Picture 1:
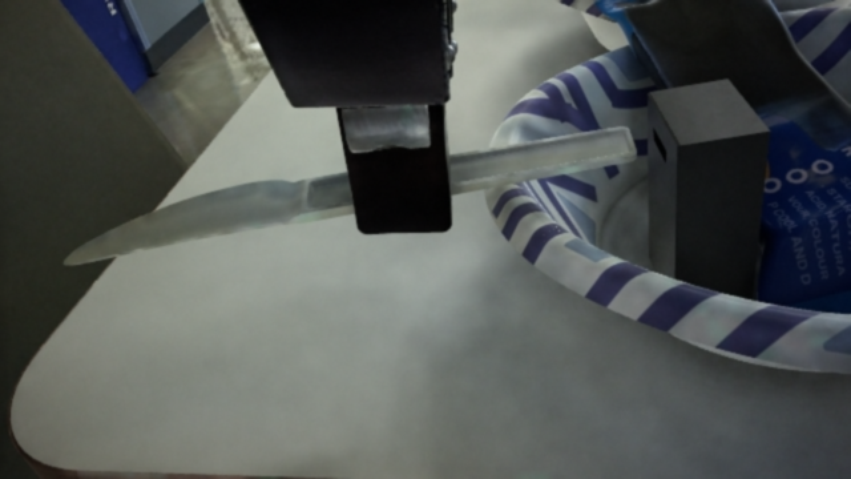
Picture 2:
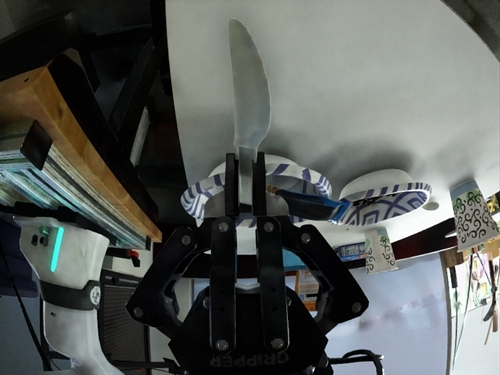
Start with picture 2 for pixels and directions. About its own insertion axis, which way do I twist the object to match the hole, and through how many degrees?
Counterclockwise, through 11.6 degrees.

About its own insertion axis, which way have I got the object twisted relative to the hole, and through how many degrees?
Clockwise, through 11.6 degrees.

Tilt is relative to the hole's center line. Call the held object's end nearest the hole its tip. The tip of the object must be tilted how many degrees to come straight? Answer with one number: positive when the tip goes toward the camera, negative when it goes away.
-2.0°

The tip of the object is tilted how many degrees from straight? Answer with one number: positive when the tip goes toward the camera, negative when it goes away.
+2.0°

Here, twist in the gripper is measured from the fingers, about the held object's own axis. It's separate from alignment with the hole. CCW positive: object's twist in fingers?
-11.8°

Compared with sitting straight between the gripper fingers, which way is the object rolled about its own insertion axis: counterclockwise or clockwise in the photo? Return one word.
clockwise

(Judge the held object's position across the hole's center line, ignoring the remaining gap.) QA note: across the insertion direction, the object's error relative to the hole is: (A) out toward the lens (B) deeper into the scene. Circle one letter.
A
